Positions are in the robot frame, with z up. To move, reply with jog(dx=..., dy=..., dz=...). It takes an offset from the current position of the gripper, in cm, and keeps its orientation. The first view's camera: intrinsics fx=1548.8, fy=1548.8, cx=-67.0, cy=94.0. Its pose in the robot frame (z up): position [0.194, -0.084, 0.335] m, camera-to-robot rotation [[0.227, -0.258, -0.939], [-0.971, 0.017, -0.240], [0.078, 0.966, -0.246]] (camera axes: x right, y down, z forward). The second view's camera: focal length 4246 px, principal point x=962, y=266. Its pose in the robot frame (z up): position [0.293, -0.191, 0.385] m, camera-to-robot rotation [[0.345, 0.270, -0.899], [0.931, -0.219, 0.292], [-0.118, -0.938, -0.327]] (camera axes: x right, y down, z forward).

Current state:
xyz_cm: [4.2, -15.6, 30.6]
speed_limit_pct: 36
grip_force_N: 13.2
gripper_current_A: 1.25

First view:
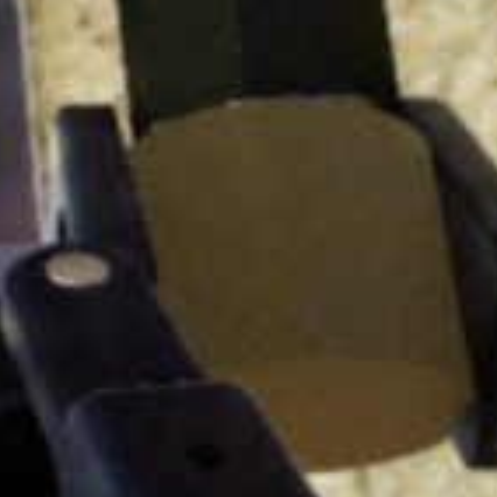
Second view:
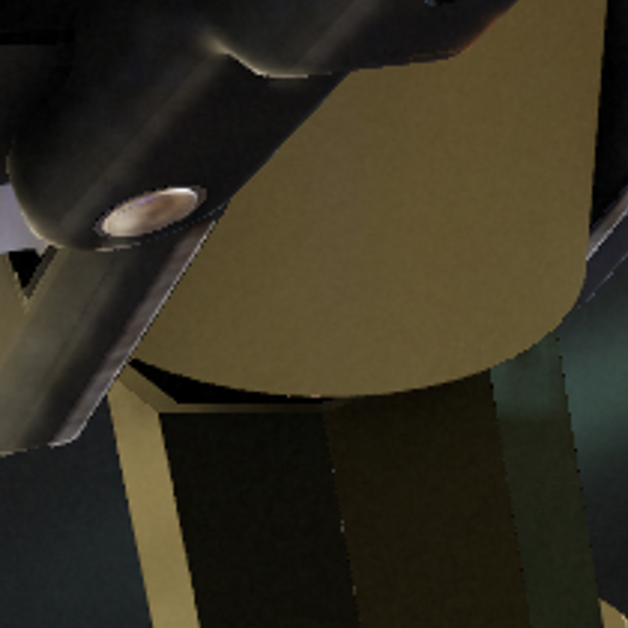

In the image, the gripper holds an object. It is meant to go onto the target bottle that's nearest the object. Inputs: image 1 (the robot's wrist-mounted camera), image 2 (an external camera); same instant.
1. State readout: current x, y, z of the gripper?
[4.2, -15.6, 30.6]
